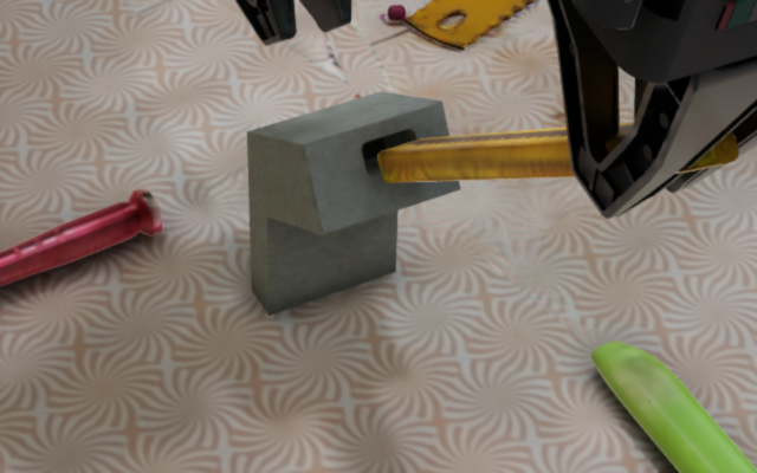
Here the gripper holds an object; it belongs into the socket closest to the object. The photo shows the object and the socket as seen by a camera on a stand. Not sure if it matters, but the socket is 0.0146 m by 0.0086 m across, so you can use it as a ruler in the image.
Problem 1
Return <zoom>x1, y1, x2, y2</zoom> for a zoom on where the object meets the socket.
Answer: <zoom>320, 60, 520, 260</zoom>
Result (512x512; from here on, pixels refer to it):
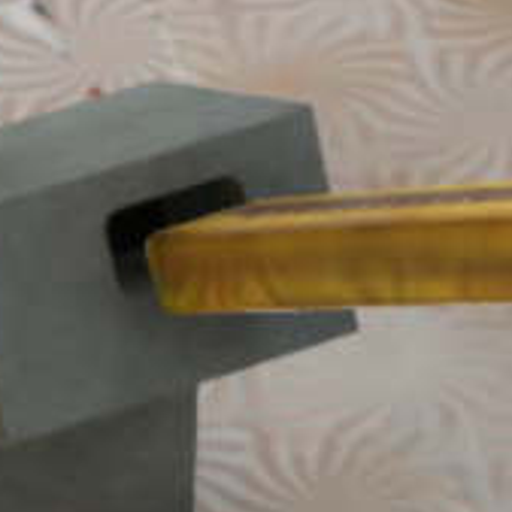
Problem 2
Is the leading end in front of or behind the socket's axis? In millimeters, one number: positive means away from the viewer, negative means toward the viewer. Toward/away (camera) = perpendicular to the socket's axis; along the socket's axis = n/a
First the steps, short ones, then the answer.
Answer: Leading end at (213, 257), socket at (180, 236)
Gap along the axis ≈ 3.0 mm
Pushed straight in, it lands at (199, 253)
Its miss has a component of 22.0 px away from the viewer
Scale that way ≈ 9.55 px/mm
Offset = 22.0 / 9.55 = 2.3 mm
Answer: 2.3
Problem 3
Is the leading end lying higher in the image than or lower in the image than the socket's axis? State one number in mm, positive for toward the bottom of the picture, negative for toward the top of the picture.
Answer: 1.2
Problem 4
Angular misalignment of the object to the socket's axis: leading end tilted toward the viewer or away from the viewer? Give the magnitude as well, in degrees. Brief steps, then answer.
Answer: If it were straight, the object would be seen about 27° from end-on
It's seen about 25° from end-on
Its rear end leans 27 - 25 = 2° toward the viewer, so its leading end points away from the viewer
Answer: 2° away
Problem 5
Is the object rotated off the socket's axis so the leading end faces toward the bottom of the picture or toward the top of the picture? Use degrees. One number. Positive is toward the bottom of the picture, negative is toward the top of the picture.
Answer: 7
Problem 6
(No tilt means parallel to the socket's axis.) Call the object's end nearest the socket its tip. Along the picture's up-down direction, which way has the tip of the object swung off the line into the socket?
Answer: Downward
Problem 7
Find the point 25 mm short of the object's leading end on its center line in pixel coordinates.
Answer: (331, 250)
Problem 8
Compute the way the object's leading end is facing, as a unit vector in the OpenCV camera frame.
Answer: [-0.41, -0.01, 0.91]
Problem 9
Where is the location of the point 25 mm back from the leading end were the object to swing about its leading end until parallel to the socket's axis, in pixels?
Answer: (336, 285)
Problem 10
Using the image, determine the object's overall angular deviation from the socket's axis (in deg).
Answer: 7
